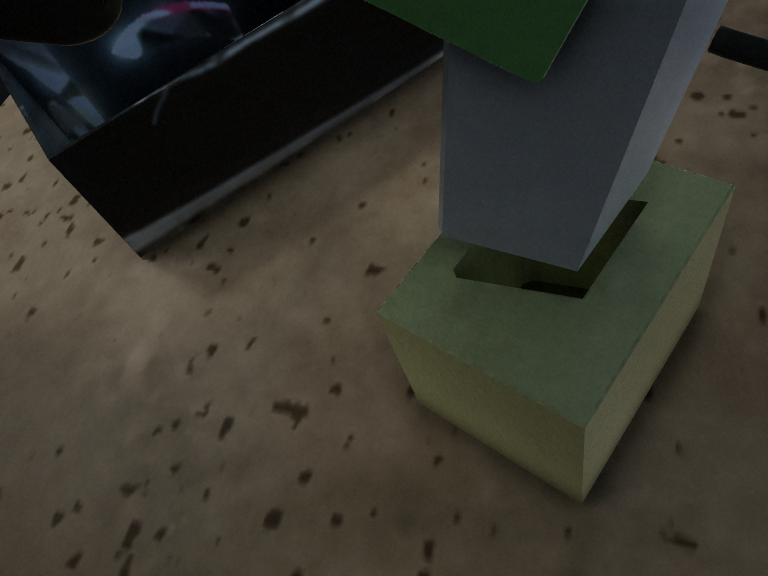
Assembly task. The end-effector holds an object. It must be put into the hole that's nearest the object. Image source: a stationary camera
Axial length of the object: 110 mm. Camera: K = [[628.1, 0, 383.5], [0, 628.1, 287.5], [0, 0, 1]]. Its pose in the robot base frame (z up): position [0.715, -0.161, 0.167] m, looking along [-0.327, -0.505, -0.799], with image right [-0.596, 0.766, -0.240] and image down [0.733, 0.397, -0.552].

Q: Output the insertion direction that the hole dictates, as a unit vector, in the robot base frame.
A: [0.00, 0.00, -1.00]
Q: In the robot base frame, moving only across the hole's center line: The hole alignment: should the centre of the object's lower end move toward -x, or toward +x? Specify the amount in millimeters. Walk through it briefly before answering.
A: Move to the right ≈ 0.8 mm, along [-0.53, 0.85, 0.00]
Move further from the camera ≈ 3.6 mm, along [-0.85, -0.53, 0.00]
x: 0.8 × -0.53 + 3.6 × -0.85 = -3.5 mm
=> -x, 3.5 mm
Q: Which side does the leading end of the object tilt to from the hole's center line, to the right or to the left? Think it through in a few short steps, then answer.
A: Leading end at (542, 202)
30 mm back along its center line: (572, 87)
If it were straight, that would be at (535, 80)
The difference has a component of 36.8 px to the right
At about 6.45 px/mm, that's 36.8 / 6.45 = 5.7 mm
Its upper end leans asin(5.7 / 30) = 11° that way, so its leading end points to the left
=> left
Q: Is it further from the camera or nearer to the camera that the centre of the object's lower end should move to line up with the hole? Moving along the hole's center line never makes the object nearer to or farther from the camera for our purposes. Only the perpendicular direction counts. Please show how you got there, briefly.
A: Leading end at (542, 202), hole at (548, 238)
Gap along the axis ≈ 16.6 mm
Pushed straight in, it lands at (545, 251)
Its miss has a component of 12.8 px nearer to the camera
Scale that way ≈ 3.55 px/mm
Offset = 12.8 / 3.55 = 3.6 mm
=> further
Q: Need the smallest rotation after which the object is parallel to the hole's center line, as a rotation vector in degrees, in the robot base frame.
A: [11, 3, 0]
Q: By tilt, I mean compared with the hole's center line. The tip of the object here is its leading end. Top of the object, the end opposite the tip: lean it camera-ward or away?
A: Away
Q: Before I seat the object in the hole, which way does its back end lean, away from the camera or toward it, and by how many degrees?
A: Toward the camera, by 4 degrees.
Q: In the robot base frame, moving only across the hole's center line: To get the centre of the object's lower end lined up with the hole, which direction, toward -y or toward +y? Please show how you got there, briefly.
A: Move to the right ≈ 0.8 mm, along [-0.53, 0.85, 0.00]
Move further from the camera ≈ 3.6 mm, along [-0.85, -0.53, 0.00]
y: 0.8 × 0.85 + 3.6 × -0.53 = -1.2 mm
=> -y
